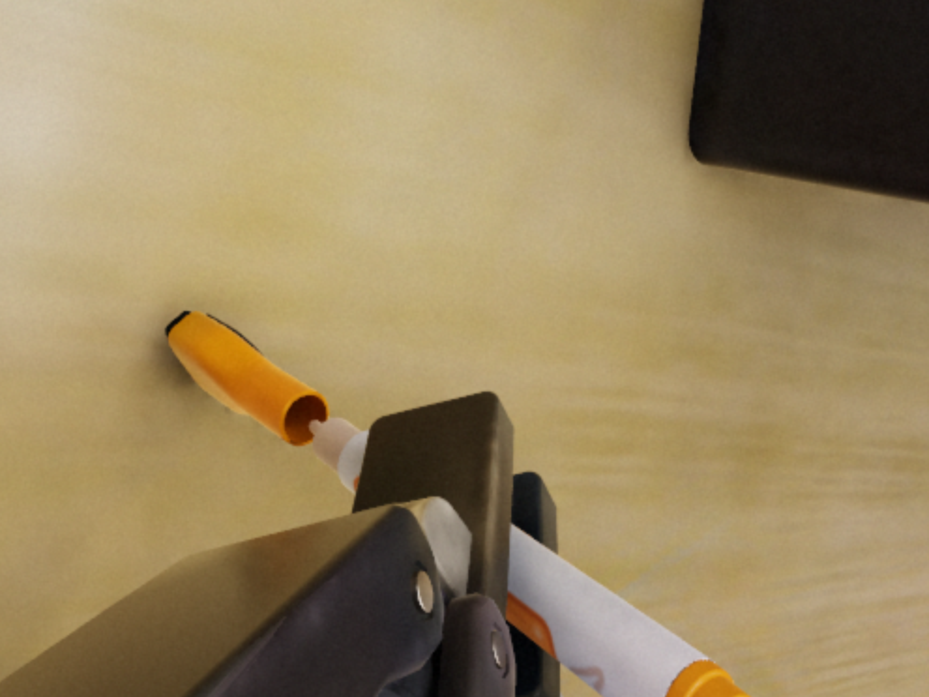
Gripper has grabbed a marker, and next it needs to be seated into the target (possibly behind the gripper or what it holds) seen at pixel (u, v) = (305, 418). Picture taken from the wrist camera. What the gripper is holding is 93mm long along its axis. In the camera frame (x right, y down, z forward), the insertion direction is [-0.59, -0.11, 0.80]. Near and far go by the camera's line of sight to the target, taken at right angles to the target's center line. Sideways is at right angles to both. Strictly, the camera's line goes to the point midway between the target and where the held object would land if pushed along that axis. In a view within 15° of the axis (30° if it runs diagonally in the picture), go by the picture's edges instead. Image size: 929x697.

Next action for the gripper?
Swing the marker's back end 2 degrees toward the top of the picture, pivoting on its leading end. Then slide it straight in.

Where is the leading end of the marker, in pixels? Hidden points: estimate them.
[312, 424]

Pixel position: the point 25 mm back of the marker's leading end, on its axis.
[386, 481]

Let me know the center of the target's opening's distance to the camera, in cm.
19.4 cm

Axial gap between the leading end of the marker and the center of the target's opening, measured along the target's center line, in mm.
2.2 mm

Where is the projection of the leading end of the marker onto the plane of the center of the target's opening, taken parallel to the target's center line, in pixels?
[305, 420]
